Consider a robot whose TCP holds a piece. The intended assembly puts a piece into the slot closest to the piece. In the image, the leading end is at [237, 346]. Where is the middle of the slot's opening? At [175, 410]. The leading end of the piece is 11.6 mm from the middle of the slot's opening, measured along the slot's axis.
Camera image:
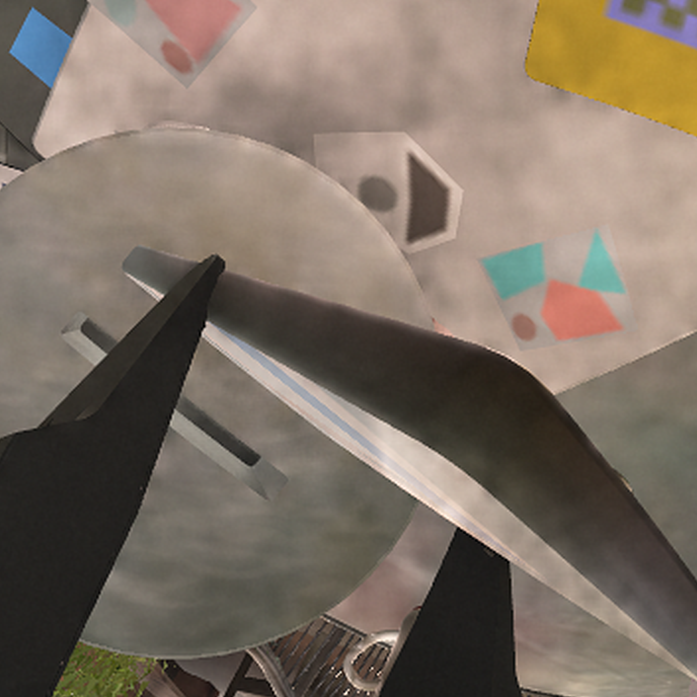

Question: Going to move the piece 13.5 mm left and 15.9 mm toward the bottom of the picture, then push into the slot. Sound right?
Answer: No. Swing the piece's back end 13° left and 8° toward the top of the picture, pivoting on its leading end. Then make that move, and guide it straight in.
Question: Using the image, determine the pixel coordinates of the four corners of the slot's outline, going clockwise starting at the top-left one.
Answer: [78, 309], [290, 478], [270, 502], [58, 335]
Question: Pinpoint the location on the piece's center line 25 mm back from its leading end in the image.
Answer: [282, 373]
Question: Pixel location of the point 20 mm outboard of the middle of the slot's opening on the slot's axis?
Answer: [177, 425]
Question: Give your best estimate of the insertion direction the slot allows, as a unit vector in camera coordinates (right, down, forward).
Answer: [-0.12, 0.03, 0.99]
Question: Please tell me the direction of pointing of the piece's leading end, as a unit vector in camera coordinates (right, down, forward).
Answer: [-0.34, -0.11, 0.93]
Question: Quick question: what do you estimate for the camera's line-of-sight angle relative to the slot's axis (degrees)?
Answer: 9
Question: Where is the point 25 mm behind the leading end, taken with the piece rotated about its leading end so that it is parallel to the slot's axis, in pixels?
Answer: [253, 354]
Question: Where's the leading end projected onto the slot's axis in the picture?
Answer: [176, 418]
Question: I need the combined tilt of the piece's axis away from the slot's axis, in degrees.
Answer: 15
